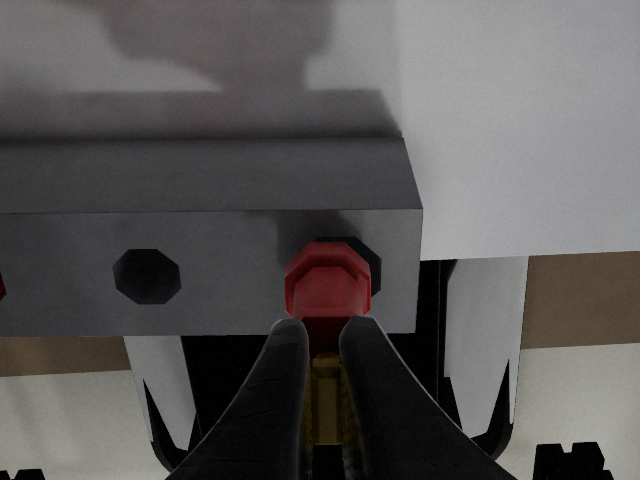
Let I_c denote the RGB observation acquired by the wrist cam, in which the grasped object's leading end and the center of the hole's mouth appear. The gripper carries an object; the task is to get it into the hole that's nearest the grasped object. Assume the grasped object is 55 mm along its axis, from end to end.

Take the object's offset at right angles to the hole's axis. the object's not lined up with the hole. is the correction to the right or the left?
to the right
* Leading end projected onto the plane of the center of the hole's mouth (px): (327, 265)
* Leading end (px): (327, 278)

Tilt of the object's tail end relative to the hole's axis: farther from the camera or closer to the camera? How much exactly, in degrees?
Closer, 11°

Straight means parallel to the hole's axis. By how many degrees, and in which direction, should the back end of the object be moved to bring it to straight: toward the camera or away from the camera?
11°, away from the camera
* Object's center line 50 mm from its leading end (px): (327, 395)
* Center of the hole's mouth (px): (336, 275)
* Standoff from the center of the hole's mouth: 6.0 mm

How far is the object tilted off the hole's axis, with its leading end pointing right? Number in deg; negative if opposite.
0
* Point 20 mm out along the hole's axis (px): (338, 325)
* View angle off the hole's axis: 33°
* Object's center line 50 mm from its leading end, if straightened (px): (330, 439)

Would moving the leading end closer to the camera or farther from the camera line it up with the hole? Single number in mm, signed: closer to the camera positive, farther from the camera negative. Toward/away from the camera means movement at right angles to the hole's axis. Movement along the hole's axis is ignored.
-2.9

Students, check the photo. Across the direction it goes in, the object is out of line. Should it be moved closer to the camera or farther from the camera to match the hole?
Farther
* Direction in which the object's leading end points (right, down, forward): [0.01, -0.33, 0.94]
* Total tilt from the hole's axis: 11°
